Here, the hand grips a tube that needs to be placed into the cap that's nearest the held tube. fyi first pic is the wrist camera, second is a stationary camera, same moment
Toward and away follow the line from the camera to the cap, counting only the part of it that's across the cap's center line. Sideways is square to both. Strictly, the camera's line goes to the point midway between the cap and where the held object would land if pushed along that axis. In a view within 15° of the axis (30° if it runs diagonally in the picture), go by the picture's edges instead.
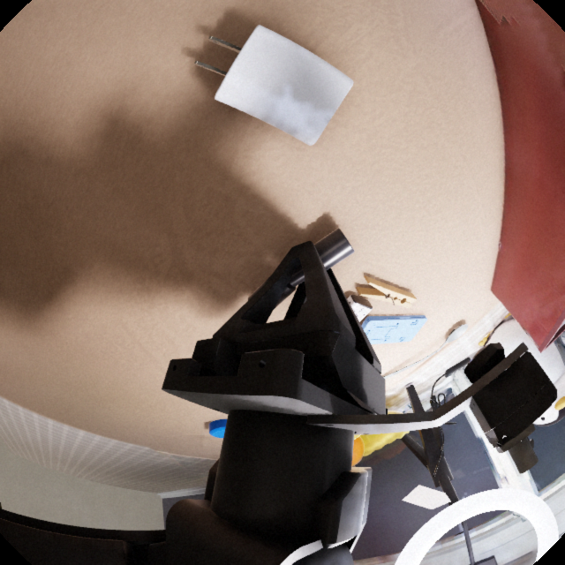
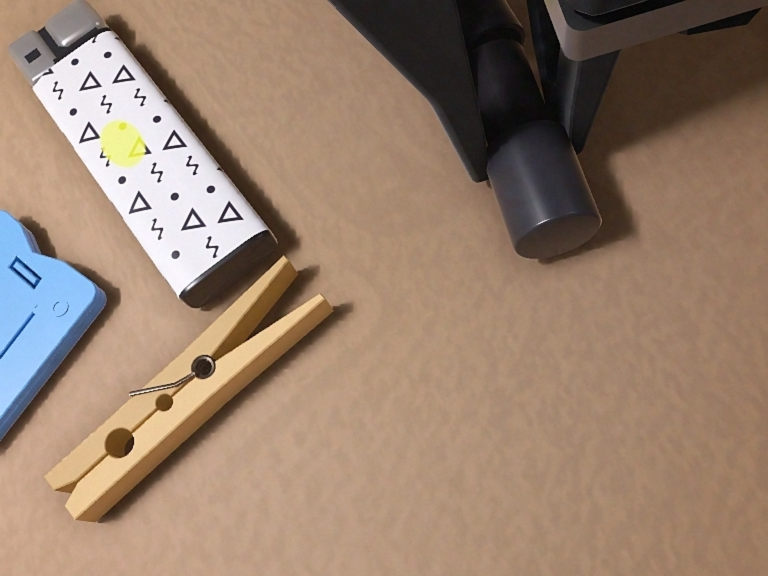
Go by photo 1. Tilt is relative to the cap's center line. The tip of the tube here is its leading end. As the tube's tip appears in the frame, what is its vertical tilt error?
Tip tilted up

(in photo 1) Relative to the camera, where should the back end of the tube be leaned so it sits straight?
Toward the camera

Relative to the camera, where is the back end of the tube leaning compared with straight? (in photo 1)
Away from the camera

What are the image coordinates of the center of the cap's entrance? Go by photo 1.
(286, 279)

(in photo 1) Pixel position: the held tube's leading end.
(289, 277)

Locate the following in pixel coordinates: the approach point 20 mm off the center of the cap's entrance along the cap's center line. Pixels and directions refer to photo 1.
(309, 258)

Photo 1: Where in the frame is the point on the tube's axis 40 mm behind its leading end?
(342, 242)

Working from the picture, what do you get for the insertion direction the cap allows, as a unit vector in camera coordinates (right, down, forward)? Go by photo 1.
[-0.68, 0.63, 0.36]

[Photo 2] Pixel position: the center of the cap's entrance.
(489, 54)

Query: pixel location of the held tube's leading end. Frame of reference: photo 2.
(492, 61)

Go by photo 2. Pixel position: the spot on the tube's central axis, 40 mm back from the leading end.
(552, 222)

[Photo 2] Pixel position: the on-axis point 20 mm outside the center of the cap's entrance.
(532, 126)

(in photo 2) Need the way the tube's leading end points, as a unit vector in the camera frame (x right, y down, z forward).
[-0.24, -0.89, 0.39]

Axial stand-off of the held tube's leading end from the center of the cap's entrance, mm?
2.1 mm

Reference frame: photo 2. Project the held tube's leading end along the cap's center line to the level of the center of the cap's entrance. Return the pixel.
(488, 53)

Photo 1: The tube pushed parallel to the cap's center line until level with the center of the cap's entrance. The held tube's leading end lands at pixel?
(287, 279)
